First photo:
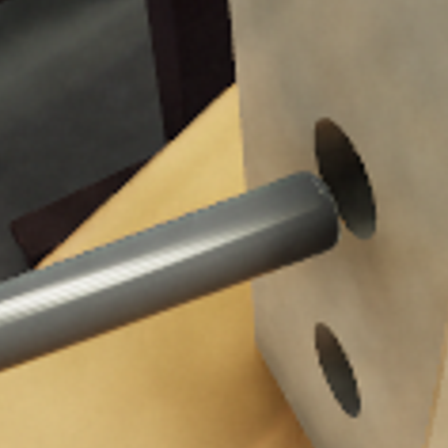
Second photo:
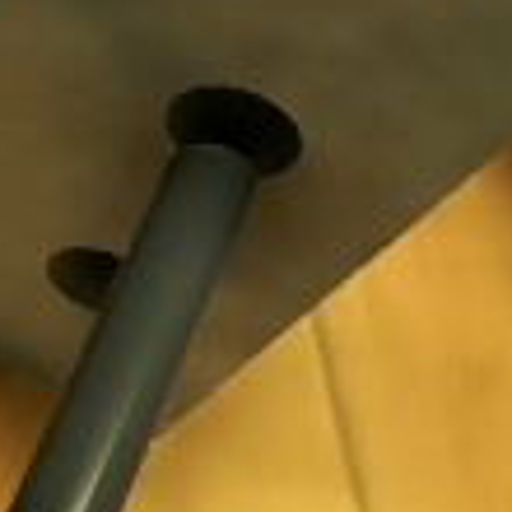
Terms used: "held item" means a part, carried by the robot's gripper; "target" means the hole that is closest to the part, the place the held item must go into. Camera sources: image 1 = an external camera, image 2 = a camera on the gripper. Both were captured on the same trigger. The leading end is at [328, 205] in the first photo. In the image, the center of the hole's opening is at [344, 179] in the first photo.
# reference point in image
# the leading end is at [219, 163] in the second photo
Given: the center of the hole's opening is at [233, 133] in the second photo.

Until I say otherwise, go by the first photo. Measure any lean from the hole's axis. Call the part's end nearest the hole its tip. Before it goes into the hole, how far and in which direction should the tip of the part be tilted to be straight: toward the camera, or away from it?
5.4° away from the camera
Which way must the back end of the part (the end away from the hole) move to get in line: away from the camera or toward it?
Toward it
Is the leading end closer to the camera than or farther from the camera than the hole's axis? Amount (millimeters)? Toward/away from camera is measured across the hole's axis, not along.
farther, 2.3 mm
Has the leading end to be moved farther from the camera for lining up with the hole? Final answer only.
no
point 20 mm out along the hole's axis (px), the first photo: [205, 232]
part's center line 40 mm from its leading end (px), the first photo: [44, 312]
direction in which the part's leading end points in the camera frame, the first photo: [0.94, -0.35, -0.03]
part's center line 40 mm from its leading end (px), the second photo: [99, 441]
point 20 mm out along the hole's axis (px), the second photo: [191, 264]
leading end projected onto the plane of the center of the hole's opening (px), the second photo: [224, 148]
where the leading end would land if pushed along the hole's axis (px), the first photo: [345, 199]
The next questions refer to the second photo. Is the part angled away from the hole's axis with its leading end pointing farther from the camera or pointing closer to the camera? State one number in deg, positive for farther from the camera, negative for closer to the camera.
-3.0
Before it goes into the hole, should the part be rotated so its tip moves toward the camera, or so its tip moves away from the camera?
It should be rotated so its tip moves away from the camera.
